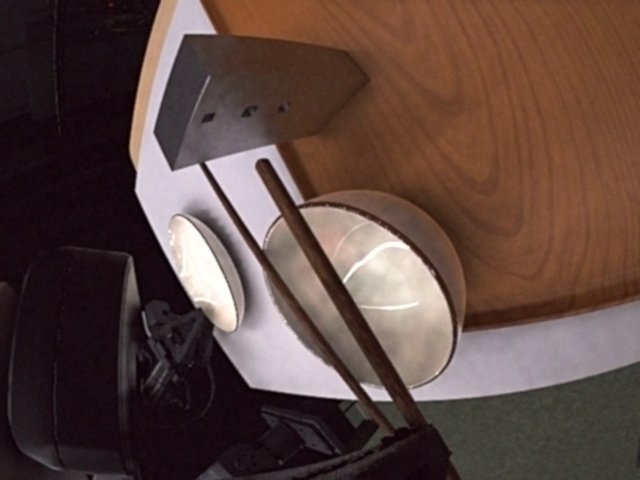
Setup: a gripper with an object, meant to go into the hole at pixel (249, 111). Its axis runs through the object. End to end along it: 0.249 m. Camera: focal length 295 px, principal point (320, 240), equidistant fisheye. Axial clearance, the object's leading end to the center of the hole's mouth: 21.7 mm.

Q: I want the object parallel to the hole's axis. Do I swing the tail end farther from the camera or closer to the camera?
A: farther
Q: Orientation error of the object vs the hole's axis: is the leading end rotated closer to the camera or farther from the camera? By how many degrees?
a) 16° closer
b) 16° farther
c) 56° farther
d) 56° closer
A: b
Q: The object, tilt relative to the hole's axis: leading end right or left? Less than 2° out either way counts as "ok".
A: ok
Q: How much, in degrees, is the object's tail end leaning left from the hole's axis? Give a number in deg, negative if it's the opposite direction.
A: 1
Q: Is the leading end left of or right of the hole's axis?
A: left
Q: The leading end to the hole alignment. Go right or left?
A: right
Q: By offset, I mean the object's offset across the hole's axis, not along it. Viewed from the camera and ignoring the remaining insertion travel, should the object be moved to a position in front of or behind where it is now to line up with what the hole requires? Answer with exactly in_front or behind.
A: in_front
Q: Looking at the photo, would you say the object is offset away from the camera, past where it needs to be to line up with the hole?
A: Yes
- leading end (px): (261, 162)
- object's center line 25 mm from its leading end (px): (287, 207)
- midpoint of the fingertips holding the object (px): (434, 438)
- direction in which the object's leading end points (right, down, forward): [-0.50, -0.82, 0.29]
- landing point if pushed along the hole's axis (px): (237, 124)
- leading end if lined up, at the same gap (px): (274, 149)
